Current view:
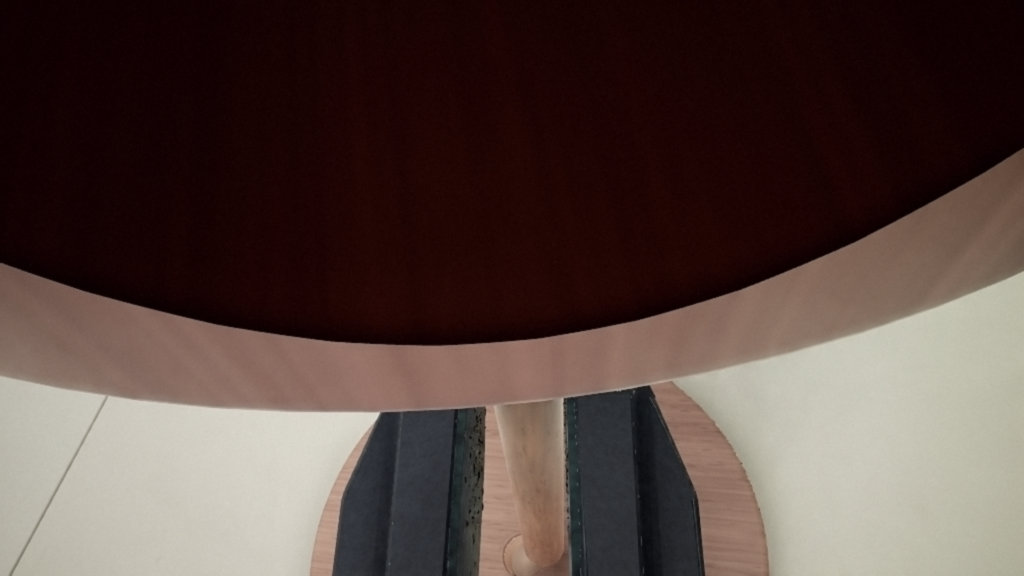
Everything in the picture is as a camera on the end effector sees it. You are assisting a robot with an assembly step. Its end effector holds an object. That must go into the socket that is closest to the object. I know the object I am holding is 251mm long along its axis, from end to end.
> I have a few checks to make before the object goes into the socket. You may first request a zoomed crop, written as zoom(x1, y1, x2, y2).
zoom(470, 416, 630, 576)
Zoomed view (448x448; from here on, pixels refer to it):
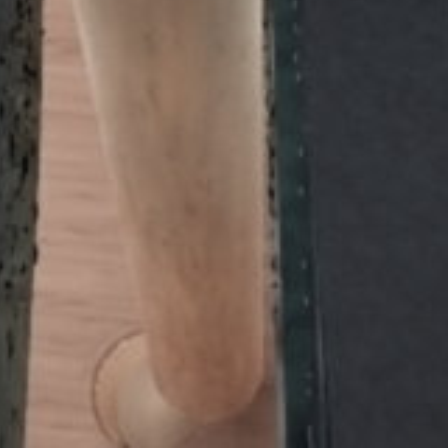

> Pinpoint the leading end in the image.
x=207, y=364

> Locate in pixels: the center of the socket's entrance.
x=148, y=389

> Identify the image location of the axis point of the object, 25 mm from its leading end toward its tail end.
x=201, y=313

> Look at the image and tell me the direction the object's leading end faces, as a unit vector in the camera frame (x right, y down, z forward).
[0.06, 0.47, 0.88]

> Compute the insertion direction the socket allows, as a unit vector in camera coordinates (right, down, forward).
[0.26, 0.47, 0.85]

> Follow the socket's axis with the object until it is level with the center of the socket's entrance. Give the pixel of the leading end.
x=219, y=375

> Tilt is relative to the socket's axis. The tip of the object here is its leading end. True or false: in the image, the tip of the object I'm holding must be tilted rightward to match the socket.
True

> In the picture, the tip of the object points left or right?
left

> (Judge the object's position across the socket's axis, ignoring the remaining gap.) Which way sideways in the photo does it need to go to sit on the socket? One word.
left

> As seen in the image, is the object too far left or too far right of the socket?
Too far right

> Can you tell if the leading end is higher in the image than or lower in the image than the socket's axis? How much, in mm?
1 mm higher

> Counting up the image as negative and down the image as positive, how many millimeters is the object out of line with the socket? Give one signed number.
-1 mm
